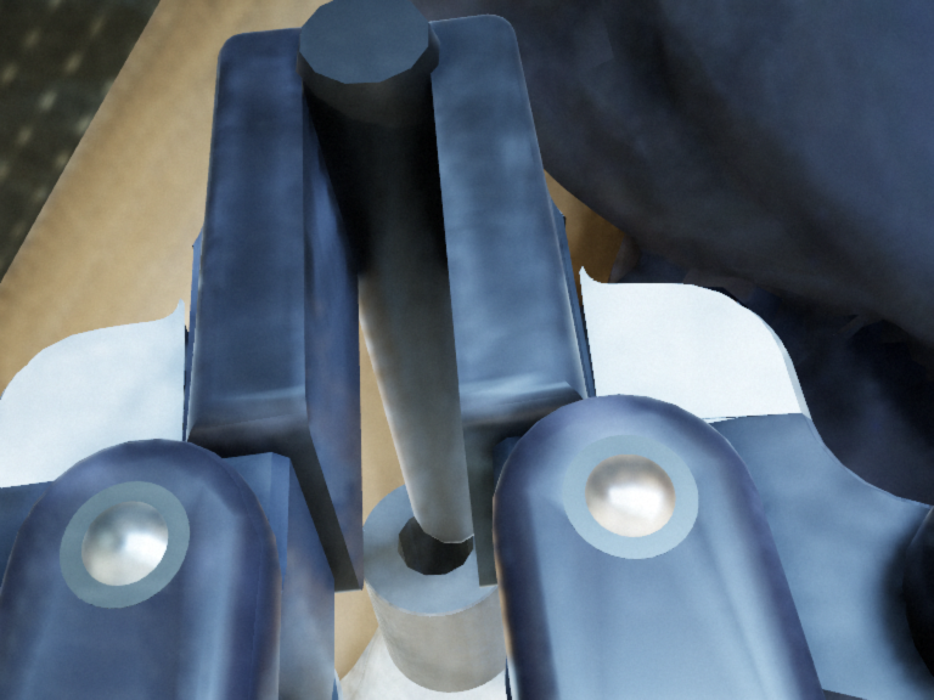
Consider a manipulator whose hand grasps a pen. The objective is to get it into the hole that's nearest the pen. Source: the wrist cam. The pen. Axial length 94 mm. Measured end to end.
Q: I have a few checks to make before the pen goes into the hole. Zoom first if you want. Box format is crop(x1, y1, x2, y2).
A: crop(240, 250, 600, 610)
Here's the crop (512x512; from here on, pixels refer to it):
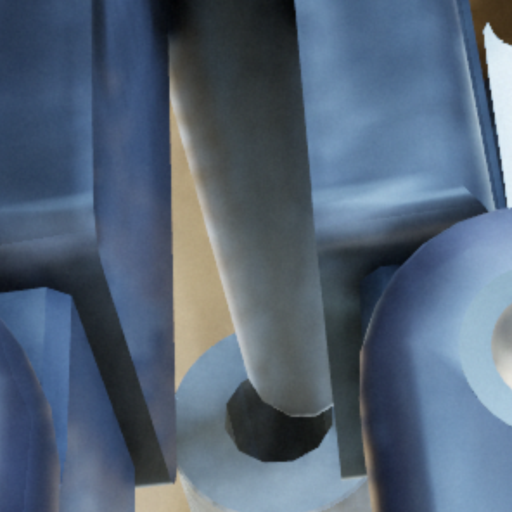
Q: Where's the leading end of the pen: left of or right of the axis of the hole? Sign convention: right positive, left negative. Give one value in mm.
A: 3
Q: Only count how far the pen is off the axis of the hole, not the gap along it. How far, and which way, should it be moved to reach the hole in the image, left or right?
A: 3 mm left
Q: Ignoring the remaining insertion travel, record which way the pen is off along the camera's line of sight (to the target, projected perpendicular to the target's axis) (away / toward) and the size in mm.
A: Toward, 1 mm
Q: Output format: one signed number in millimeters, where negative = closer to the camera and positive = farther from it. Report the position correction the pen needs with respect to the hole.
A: 1
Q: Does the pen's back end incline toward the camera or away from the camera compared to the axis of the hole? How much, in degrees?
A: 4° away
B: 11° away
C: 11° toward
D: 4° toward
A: C
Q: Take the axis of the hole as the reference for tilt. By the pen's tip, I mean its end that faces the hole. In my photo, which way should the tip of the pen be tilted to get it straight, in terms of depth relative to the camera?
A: Toward the camera
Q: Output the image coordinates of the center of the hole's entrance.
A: (278, 414)
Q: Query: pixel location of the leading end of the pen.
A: (303, 377)
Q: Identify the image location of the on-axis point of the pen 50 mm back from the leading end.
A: (260, 144)
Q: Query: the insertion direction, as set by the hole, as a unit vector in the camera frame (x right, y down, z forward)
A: [0.08, 0.65, 0.76]
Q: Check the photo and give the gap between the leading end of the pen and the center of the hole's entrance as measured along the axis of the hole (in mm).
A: 8 mm
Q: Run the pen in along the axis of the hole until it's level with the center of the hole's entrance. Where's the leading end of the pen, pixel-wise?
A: (309, 413)
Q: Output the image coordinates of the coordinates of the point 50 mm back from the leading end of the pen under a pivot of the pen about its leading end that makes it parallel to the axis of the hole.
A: (244, 45)
